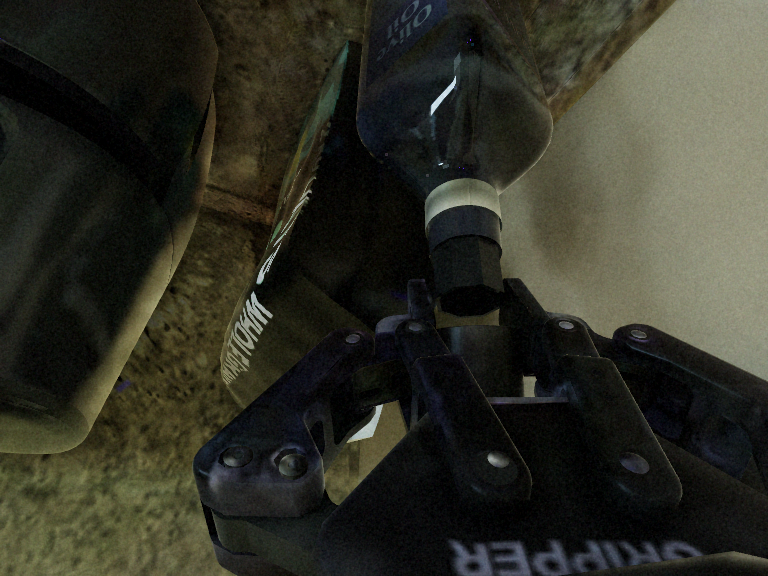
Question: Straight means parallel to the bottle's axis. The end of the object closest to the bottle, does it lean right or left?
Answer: It leans right.
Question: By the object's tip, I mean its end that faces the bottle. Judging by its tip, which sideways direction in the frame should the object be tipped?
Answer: Left
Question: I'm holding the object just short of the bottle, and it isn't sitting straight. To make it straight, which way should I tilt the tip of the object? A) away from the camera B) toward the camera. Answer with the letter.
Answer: A
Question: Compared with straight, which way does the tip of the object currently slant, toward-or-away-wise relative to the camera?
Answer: Toward the camera
